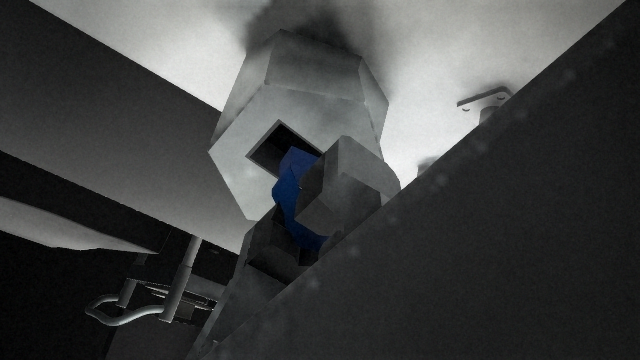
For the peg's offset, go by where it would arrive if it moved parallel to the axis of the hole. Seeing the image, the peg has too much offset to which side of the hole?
The right
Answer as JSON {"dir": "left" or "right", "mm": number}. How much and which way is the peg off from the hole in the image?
{"dir": "right", "mm": 4.3}
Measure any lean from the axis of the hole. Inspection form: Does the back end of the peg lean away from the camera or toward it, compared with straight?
The back end leans 7° away from the camera.
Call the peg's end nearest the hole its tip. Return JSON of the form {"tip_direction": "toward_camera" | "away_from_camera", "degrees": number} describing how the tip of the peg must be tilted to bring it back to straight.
{"tip_direction": "away_from_camera", "degrees": 7}
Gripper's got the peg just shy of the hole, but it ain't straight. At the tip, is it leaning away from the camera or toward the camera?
Toward
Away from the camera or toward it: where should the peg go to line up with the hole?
Away from it
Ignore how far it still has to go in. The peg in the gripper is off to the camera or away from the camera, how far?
To the camera, 4.5 mm.
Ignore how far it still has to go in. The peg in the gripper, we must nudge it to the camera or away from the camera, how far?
Away from the camera, 4.5 mm.
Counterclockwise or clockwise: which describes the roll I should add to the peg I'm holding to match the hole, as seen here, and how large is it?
Clockwise, 10°.
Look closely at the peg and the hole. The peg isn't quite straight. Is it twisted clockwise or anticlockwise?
anticlockwise
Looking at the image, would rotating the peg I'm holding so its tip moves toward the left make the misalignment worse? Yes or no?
Yes
